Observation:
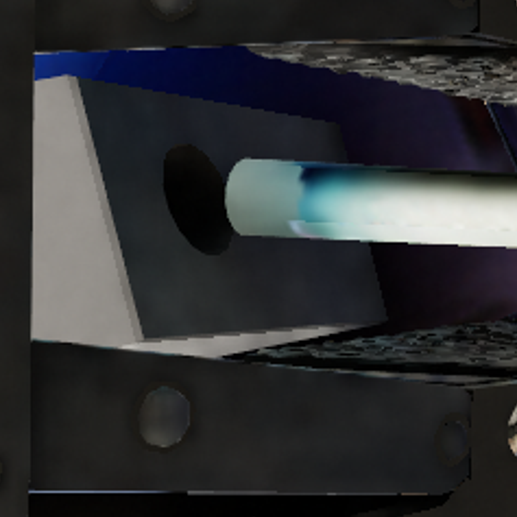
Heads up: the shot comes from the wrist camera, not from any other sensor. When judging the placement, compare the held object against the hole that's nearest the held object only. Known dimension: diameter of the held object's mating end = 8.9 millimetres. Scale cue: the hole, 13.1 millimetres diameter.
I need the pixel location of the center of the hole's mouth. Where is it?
(199, 199)
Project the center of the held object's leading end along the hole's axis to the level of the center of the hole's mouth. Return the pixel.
(210, 203)
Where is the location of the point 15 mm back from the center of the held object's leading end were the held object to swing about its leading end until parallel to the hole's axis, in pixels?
(383, 170)
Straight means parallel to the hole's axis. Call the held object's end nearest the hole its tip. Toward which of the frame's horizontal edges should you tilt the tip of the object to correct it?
Toward the bottom edge
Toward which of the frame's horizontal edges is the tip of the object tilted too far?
Toward the top edge
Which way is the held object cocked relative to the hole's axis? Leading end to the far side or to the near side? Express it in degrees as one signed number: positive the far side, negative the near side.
2
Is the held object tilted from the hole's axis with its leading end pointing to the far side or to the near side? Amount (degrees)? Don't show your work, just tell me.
2° to the far side
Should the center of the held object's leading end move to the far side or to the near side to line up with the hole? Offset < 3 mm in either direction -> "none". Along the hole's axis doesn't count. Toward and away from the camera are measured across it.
none
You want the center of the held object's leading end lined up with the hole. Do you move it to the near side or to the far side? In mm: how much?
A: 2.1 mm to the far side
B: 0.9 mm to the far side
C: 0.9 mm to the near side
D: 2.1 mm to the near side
D
